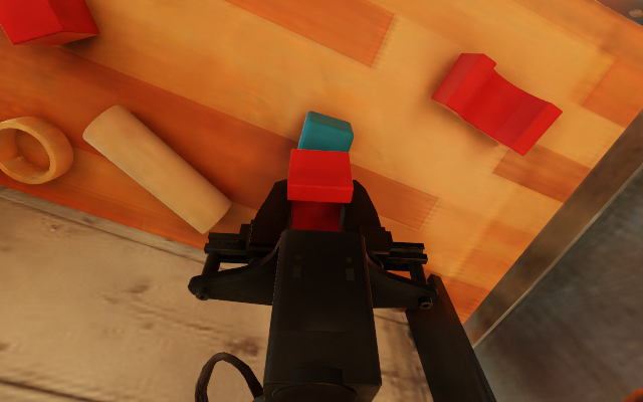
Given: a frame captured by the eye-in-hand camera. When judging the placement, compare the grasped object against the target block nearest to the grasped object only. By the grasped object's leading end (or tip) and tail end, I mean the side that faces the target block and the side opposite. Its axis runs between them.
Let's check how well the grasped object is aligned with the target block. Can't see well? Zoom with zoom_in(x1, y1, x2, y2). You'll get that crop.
zoom_in(220, 80, 440, 300)
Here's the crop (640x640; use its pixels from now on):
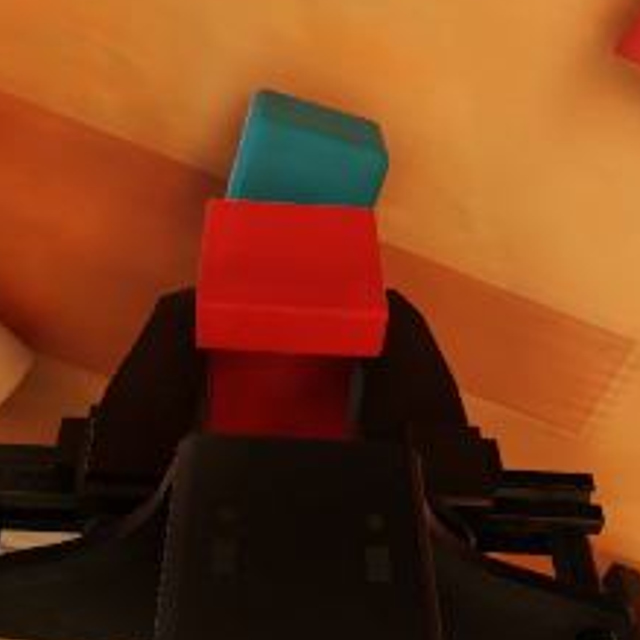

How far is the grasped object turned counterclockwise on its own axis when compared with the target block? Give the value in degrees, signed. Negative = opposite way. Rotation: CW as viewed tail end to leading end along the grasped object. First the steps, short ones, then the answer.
Across its leading end, its midline runs from (205, 326) to (354, 334)
Matched to the target block, that would run from (207, 314) to (351, 346)
So it's rolled about 12° counterclockwise
Answer: 12

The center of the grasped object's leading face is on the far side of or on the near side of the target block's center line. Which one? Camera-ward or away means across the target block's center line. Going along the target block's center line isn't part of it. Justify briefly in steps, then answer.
Leading end at (280, 330), target block at (279, 275)
Gap along the axis ≈ 14.3 mm
Pushed straight on, it lands at (281, 301)
Its miss has a component of 26.6 px to the far side
Scale that way ≈ 4.43 px/mm
Offset = 26.6 / 4.43 = 6.0 mm
Answer: Far side

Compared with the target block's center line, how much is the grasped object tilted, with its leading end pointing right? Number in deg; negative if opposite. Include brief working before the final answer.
Leading end at (280, 330)
20 mm back along its center line: (280, 403)
If it were straight, that would be at (279, 377)
The difference has a component of 0.8 px right
At about 5.59 px/mm, that's 0.8 / 5.59 = 0.1 mm
Its tail end leans asin(0.1 / 20) = 0° that way
Answer: 0

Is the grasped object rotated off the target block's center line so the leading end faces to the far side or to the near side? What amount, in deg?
Near side, 17 degrees

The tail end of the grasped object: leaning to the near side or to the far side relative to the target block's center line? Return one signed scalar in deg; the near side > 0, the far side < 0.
-17
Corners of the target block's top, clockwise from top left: (251, 116), (392, 159), (304, 411), (178, 379)
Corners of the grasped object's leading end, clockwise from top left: (207, 195), (375, 206), (338, 436), (204, 430)
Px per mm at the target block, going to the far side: 4.5
